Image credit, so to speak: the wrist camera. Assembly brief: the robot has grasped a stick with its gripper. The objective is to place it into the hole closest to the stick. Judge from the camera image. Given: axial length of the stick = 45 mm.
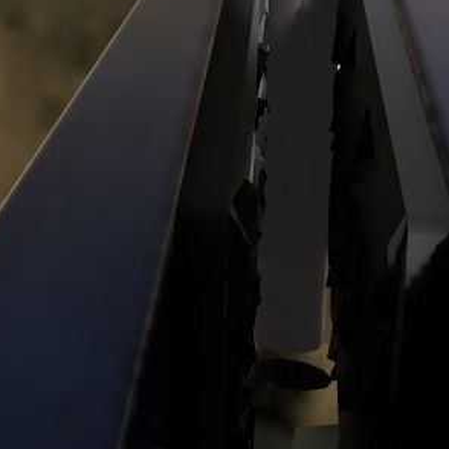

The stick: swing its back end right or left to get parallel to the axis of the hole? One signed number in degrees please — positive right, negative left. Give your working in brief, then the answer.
Leading end at (288, 341)
20 mm back along its center line: (298, 109)
If it were straight, that would be at (329, 112)
The difference has a component of 30.5 px left
At about 12.24 px/mm, that's 30.5 / 12.24 = 2.5 mm
Its back end leans asin(2.5 / 20) = 7° that way, so its leading end points right
So: +7

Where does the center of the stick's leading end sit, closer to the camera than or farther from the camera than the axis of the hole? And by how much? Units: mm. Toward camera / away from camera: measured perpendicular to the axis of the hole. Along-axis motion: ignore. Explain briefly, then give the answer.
Leading end at (288, 341), hole at (292, 374)
Gap along the axis ≈ 1.1 mm
Pushed straight in, it lands at (286, 353)
Its miss has a component of 18.9 px farther from the camera
Scale that way ≈ 4.21 px/mm
Offset = 18.9 / 4.21 = 4.5 mm
So: Farther, 4.5 mm
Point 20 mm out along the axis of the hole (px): (335, 135)
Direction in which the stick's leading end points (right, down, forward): [-0.03, 0.98, 0.21]
